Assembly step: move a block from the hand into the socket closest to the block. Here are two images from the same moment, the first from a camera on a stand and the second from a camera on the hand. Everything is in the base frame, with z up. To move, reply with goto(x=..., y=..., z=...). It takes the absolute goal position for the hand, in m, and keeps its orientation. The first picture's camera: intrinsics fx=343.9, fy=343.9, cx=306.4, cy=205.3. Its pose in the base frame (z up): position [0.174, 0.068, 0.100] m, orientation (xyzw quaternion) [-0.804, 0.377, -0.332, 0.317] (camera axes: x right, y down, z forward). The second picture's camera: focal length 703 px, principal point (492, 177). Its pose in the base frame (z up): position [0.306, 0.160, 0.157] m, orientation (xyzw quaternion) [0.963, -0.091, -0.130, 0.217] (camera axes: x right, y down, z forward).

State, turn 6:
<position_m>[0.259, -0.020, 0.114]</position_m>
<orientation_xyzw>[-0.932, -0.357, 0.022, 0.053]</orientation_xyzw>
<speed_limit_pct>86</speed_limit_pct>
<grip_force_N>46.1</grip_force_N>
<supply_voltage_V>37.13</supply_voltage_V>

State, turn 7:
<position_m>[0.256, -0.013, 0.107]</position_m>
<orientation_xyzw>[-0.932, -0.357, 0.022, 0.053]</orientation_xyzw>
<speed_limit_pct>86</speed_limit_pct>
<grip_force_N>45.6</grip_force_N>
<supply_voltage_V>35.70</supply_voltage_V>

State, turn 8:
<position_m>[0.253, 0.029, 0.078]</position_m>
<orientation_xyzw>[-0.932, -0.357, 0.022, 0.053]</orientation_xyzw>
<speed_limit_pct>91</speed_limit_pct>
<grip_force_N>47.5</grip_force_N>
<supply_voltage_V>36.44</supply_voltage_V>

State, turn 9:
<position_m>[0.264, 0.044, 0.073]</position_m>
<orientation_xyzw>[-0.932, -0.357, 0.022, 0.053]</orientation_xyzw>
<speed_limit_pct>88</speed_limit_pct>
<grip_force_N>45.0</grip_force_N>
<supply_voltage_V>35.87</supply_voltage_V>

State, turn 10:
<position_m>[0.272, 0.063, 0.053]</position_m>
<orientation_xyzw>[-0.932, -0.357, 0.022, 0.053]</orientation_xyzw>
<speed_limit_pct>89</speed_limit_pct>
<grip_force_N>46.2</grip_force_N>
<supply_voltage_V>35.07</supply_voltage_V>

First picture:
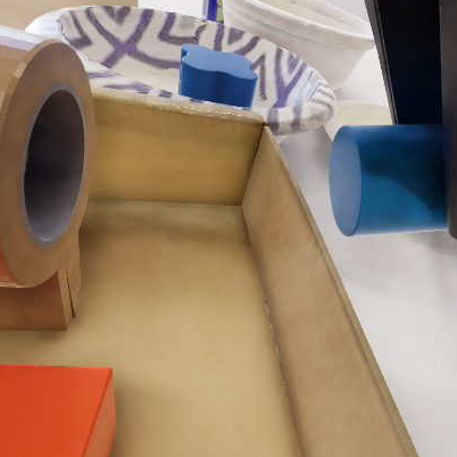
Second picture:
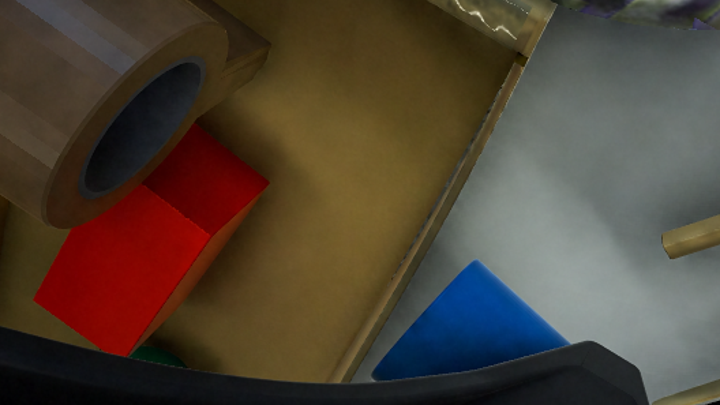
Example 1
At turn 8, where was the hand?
[0.253, 0.029, 0.078]

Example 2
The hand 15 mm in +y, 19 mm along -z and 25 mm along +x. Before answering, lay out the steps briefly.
Now at [0.272, 0.063, 0.053]
Move by [0.025, 0.015, -0.019]
x: 0.272 + 0.025 = 0.297
y: 0.063 + 0.015 = 0.078
z: 0.053 - 0.019 = 0.034
Answer: goto(x=0.297, y=0.078, z=0.034)

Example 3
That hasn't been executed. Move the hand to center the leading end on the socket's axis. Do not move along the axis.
goto(x=0.268, y=0.060, z=0.049)
